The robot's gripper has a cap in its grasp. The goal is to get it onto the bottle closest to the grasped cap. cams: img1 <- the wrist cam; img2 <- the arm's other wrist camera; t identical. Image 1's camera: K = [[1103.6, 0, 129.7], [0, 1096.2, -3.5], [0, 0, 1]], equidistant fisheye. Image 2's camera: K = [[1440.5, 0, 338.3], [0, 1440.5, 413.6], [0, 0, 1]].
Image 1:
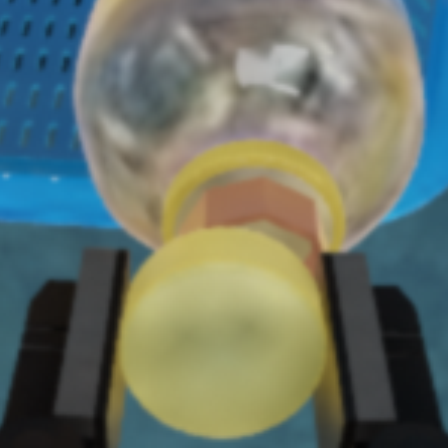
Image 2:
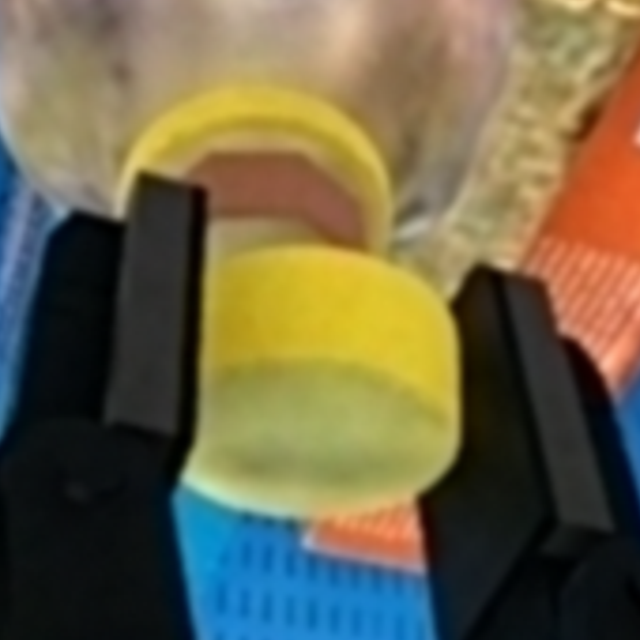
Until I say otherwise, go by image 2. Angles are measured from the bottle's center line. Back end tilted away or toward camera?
away
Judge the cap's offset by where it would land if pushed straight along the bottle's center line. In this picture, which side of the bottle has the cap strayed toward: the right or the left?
It has strayed toward the right.
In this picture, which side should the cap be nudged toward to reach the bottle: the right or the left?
It should be nudged toward the left.
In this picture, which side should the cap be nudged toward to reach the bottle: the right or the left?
It should be nudged toward the left.
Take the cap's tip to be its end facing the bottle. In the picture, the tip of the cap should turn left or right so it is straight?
left
